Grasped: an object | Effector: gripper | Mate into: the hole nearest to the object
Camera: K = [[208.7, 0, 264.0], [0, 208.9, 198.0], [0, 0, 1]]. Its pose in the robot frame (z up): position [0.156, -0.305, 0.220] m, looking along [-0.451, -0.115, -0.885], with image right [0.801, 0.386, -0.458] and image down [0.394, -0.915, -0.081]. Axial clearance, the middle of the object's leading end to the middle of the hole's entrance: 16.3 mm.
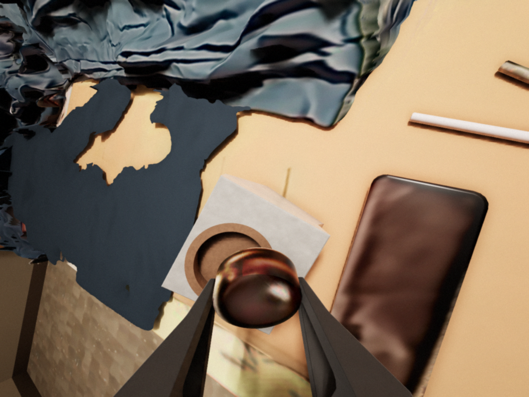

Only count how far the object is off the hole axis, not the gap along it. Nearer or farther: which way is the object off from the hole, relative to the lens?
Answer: Nearer
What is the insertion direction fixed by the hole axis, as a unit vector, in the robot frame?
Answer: [-0.56, 0.00, -0.83]
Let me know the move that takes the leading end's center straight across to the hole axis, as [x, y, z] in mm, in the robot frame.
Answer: [-14.4, -7.9, 9.8]
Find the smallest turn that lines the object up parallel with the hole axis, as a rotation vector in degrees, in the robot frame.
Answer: [-16, -7, 11]
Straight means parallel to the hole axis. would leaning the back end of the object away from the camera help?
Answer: no
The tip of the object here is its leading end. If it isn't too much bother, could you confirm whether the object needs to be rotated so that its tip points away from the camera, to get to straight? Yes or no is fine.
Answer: Yes
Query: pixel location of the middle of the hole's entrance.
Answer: x=230, y=266
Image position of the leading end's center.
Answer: x=256, y=276
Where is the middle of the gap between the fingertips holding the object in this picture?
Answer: x=257, y=283
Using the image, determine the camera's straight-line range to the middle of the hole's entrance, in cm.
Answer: 16.6 cm
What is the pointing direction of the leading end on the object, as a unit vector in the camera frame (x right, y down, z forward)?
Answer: [-0.05, -0.50, 0.87]
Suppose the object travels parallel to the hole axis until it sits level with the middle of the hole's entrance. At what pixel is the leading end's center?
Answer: x=256, y=265
